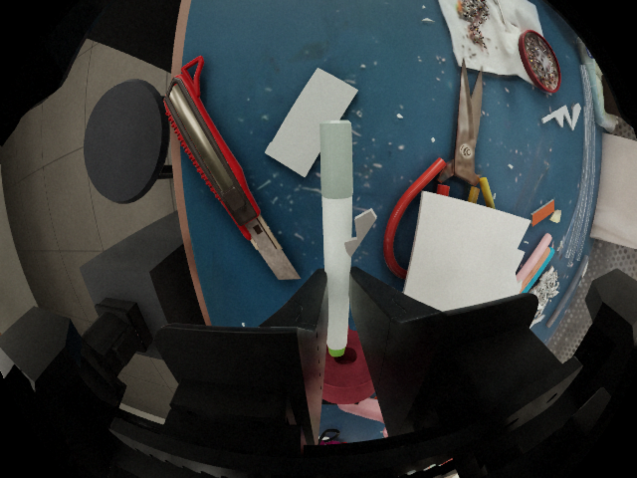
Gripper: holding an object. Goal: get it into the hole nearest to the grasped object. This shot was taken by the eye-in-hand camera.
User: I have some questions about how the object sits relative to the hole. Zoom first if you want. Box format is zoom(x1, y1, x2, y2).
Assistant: zoom(290, 290, 390, 390)
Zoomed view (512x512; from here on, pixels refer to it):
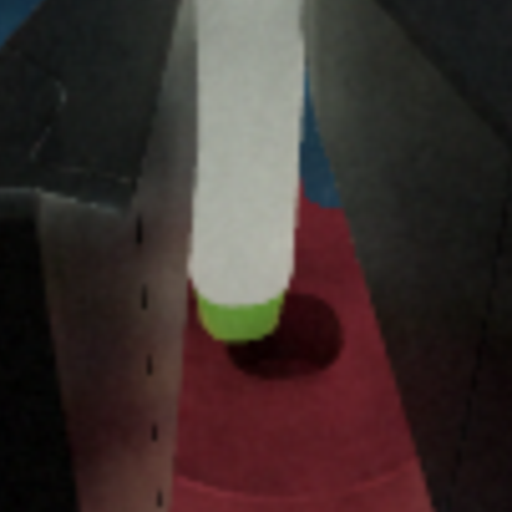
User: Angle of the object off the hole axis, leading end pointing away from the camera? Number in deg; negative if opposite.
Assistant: +8
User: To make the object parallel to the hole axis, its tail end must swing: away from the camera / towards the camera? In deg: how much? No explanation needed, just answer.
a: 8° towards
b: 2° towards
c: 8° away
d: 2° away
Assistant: c
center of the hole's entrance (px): (283, 334)
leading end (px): (238, 314)
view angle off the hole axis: 41°
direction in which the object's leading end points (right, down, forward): [0.04, 0.88, 0.47]
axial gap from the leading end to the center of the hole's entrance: 4.2 mm
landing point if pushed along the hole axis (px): (239, 336)
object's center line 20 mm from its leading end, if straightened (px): (236, 194)
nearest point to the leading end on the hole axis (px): (283, 312)
